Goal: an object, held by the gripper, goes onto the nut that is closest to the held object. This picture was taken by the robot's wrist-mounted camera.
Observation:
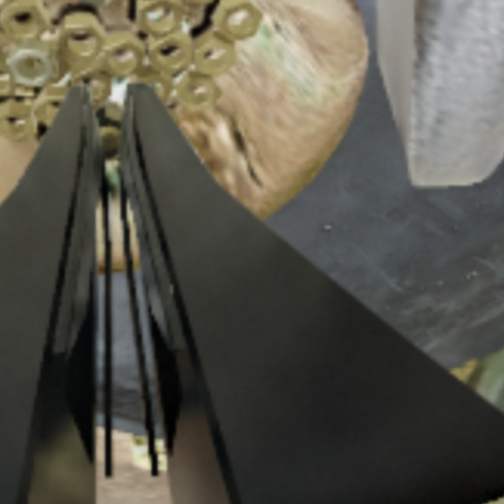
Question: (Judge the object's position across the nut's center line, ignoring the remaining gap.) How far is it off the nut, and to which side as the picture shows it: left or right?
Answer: 3 mm to the right
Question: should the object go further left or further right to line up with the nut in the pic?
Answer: further left
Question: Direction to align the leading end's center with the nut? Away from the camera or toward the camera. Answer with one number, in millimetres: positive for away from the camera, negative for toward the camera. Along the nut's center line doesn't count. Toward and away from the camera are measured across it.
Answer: 0
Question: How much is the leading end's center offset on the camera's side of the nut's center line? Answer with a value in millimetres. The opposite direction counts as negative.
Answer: 0
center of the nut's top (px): [91, 87]
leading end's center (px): [107, 127]
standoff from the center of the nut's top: 11 mm
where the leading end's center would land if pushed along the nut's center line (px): [105, 88]
